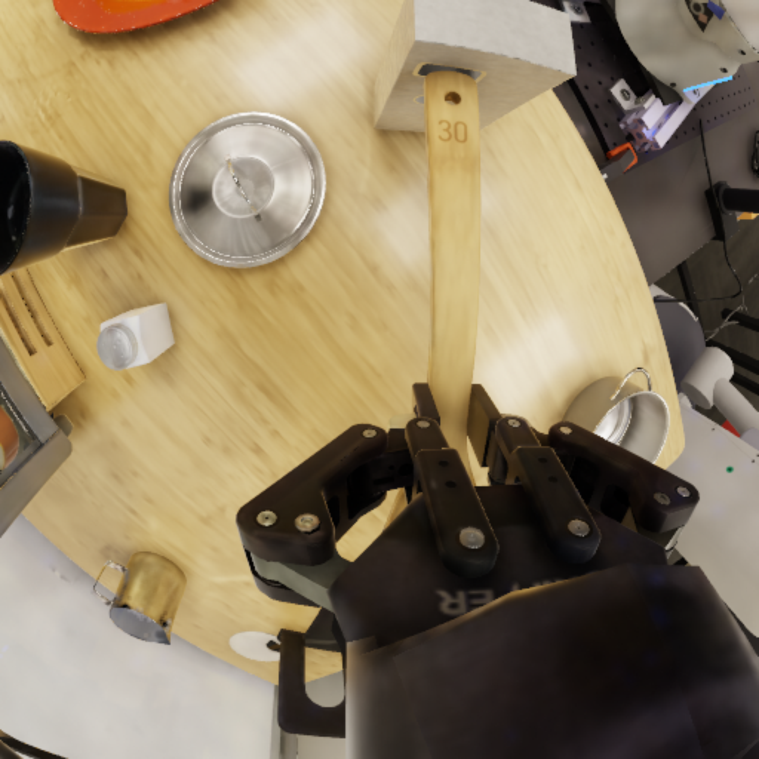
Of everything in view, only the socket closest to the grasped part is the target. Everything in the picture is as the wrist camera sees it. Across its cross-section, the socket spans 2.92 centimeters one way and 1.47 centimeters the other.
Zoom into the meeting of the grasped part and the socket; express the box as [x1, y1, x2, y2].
[370, 30, 560, 220]
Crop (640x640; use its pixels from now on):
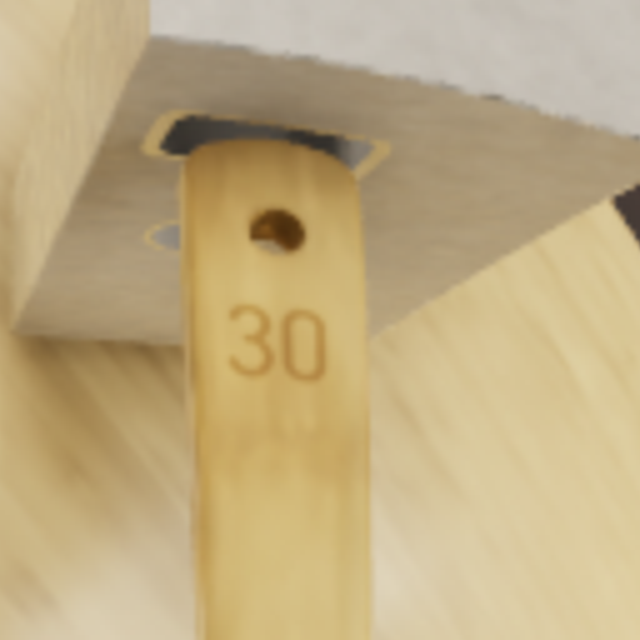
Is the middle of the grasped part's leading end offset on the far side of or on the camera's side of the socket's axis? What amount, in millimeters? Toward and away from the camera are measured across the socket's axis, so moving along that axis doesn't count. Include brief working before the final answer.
Leading end at x=265, y=150, socket at x=266, y=146
Gap along the axis ≈ 2.5 mm
Pushed straight in, it lands at x=265, y=135
Its miss has a component of 10.4 px towards the camera
Scale that way ≈ 2.72 px/mm
Offset = 10.4 / 2.72 = 3.8 mm
=> Camera's side, 3.8 mm
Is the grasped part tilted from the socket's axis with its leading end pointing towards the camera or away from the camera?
Away
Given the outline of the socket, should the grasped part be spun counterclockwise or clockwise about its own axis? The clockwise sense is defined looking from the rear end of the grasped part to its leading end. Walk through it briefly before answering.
Across its leading end, its midline runs from x=209, y=145 to x=320, y=156
Matched to the socket, that would run from x=211, y=142 to x=318, y=159
So it's rolled about 7° counterclockwise
=> Clockwise
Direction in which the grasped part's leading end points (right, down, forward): [0.01, -0.98, -0.22]
